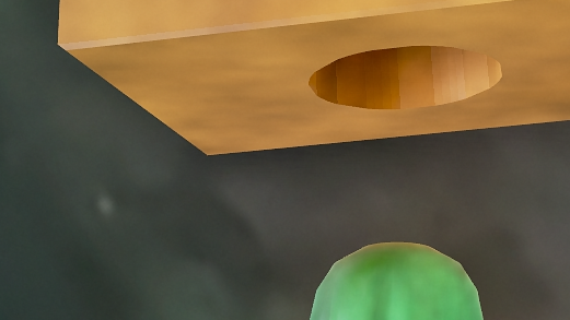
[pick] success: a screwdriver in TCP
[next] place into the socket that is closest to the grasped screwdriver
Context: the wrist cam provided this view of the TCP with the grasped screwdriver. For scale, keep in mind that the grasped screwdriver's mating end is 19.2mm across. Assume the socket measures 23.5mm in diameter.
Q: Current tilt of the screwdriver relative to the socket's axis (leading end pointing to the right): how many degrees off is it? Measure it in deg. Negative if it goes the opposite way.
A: +4

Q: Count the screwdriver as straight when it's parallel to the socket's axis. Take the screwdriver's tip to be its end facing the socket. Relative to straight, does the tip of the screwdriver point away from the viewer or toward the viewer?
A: away

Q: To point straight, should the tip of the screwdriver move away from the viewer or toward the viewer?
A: toward

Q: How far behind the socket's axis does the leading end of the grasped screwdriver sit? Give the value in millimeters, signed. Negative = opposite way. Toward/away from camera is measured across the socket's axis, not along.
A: -3.7

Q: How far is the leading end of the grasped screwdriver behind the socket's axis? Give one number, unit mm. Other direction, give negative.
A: -3.7
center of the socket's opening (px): (405, 80)
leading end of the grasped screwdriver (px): (397, 247)
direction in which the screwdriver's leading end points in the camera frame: [0.00, -0.93, 0.37]
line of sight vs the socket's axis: 71°
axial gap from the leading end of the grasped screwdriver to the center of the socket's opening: 21.0 mm
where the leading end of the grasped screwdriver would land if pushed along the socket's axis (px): (386, 71)
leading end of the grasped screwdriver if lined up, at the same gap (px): (417, 250)
